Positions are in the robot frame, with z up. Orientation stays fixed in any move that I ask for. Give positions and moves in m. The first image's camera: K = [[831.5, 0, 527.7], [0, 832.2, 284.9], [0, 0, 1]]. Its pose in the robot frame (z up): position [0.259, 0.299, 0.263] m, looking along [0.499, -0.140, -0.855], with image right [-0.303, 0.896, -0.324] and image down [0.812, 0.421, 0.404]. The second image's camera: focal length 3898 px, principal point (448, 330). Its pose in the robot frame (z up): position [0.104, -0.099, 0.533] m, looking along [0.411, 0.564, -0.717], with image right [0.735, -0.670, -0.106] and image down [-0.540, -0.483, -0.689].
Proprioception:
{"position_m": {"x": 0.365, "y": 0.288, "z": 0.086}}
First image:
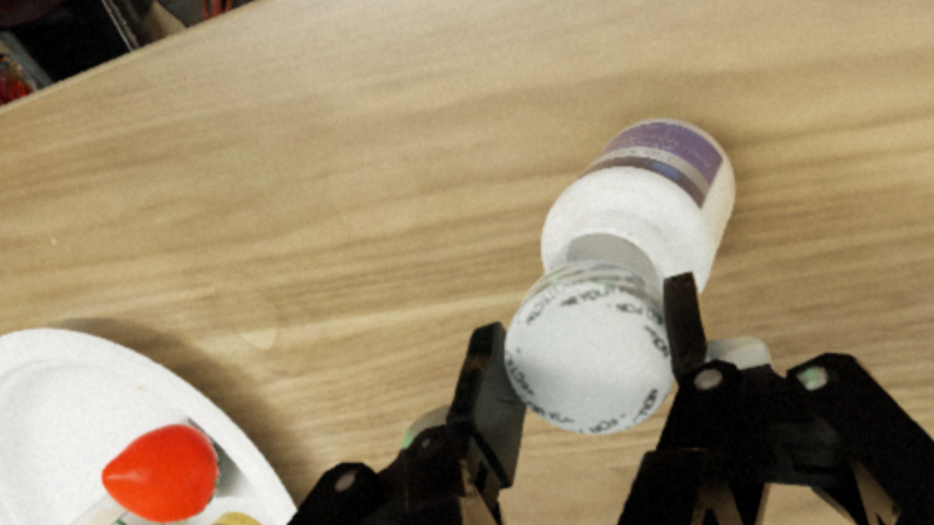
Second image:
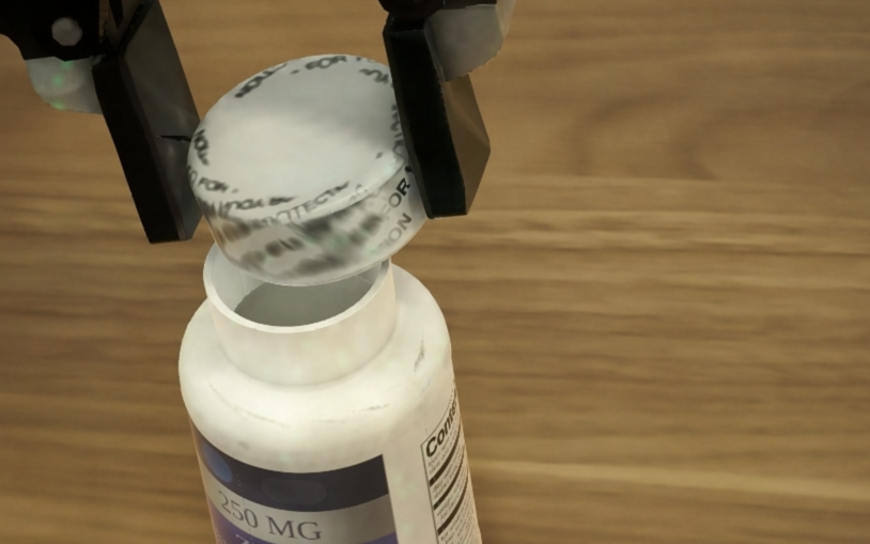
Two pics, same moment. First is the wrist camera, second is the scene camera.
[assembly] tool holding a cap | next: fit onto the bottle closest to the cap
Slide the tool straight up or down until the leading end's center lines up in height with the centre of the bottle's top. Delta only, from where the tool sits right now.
{"x": 0.000, "y": 0.000, "z": -0.004}
